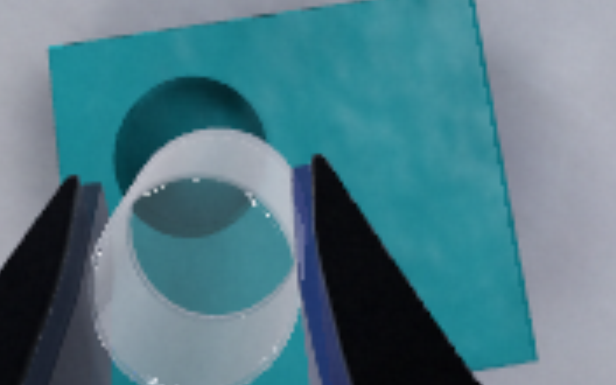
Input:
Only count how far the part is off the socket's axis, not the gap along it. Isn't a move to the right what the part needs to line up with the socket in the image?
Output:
No

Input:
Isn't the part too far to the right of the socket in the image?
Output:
Yes

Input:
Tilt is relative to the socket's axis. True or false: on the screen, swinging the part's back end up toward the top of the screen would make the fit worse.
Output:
False

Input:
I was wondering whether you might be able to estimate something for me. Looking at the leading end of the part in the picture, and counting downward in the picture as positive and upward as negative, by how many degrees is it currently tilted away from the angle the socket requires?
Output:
-2.7°

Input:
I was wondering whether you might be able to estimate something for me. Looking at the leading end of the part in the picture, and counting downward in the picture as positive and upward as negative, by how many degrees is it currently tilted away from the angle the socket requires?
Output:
-2.7°

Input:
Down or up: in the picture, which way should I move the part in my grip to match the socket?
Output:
up

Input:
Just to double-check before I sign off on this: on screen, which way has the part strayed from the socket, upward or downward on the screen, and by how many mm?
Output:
Downward, 4 mm

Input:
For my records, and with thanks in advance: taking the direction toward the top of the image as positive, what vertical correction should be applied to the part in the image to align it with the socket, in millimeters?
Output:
+4 mm
